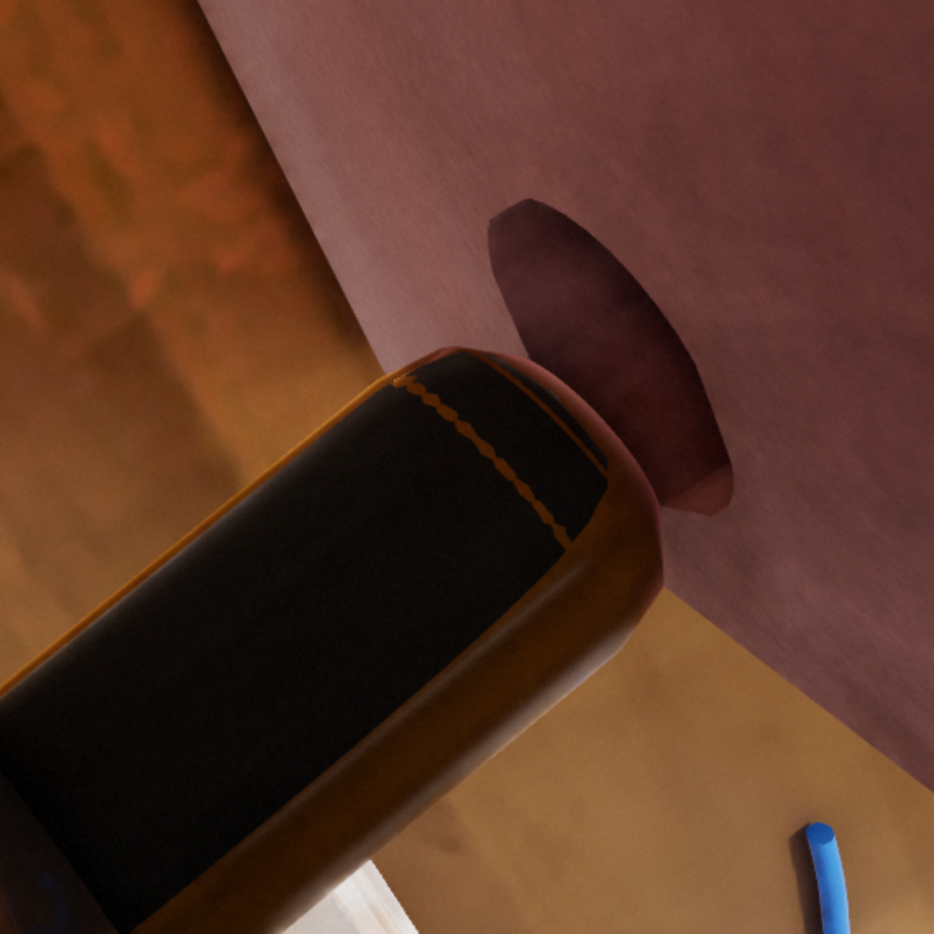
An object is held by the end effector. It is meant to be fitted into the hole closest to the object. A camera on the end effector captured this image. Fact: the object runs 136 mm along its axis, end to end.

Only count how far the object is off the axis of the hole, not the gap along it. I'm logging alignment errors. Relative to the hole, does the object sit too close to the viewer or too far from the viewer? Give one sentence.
It sits too close to the viewer.

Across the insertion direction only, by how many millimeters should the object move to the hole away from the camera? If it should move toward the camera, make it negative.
+3 mm

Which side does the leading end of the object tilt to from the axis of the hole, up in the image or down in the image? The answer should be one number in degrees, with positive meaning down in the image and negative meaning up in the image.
-7

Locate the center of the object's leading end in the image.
(587, 433)

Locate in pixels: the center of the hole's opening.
(599, 361)

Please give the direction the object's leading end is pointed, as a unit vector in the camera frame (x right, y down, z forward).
[0.77, -0.63, 0.02]

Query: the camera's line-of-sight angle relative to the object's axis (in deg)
74°

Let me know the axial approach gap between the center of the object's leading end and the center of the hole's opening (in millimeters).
3 mm

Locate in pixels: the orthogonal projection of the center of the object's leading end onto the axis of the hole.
(540, 399)

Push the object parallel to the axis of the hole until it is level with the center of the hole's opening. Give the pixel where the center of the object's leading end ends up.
(649, 393)

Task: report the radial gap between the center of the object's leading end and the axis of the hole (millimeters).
4 mm
